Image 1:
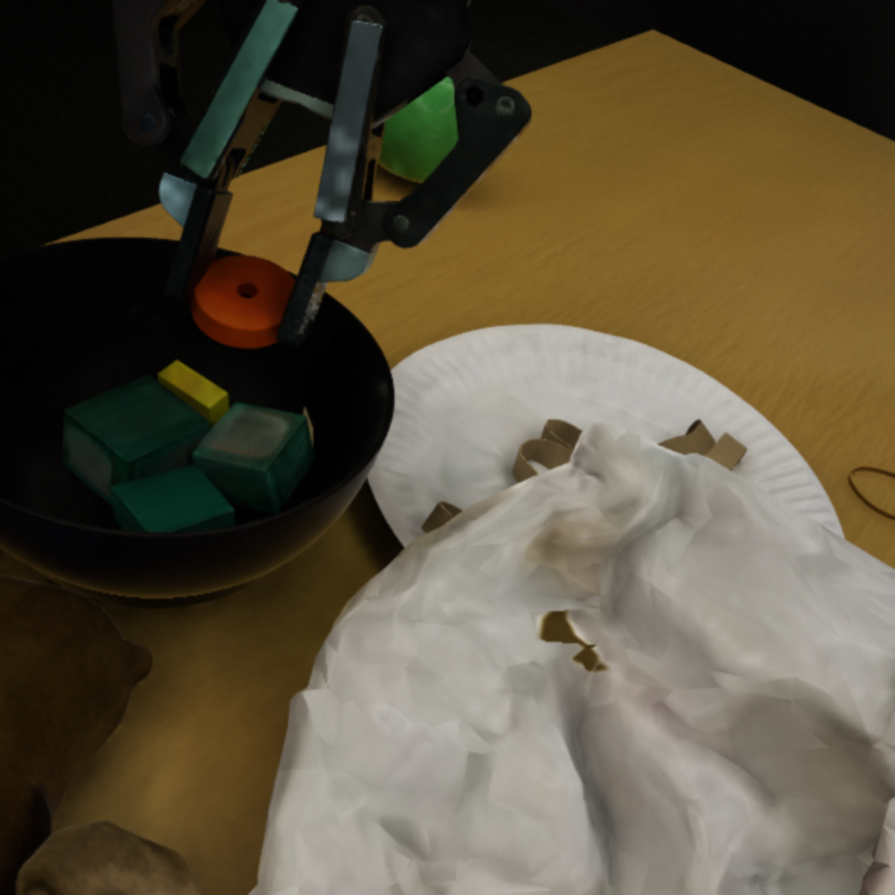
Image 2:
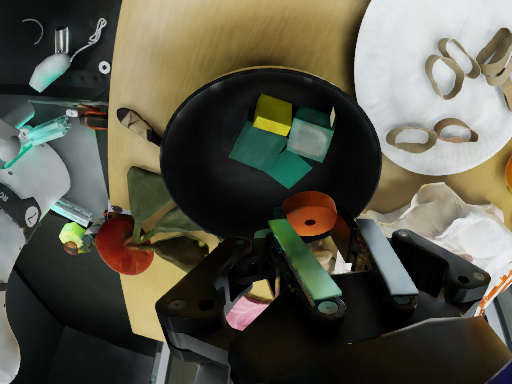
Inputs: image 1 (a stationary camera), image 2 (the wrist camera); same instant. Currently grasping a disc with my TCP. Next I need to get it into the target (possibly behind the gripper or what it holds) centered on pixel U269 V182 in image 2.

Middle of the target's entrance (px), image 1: (161, 365)
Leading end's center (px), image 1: (244, 311)
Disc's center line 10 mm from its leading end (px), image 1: (246, 290)
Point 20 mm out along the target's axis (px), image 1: (165, 320)
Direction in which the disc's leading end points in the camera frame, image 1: [-0.22, 0.63, 0.75]
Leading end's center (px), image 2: (308, 207)
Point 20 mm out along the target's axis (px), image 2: (268, 200)
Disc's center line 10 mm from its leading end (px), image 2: (309, 221)
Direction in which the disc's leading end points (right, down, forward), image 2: [0.03, -0.79, 0.62]
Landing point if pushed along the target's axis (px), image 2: (304, 177)
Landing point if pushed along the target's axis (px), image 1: (234, 381)

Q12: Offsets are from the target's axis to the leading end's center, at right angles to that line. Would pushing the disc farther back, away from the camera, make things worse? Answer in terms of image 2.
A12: No

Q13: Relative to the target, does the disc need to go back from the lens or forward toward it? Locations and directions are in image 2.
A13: Back from the lens, 2.2 mm.

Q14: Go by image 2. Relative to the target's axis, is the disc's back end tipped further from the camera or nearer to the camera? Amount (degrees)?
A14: 9° further

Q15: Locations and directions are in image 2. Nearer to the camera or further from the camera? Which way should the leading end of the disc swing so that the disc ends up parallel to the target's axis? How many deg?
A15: 9° further

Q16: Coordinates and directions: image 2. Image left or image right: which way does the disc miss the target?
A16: Image right

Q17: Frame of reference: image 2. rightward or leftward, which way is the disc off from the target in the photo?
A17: rightward

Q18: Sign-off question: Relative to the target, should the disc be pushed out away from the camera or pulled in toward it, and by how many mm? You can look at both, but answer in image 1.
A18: Out away from the camera, 3.9 mm

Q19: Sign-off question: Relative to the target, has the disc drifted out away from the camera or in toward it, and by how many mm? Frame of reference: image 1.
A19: In toward the camera, 3.9 mm
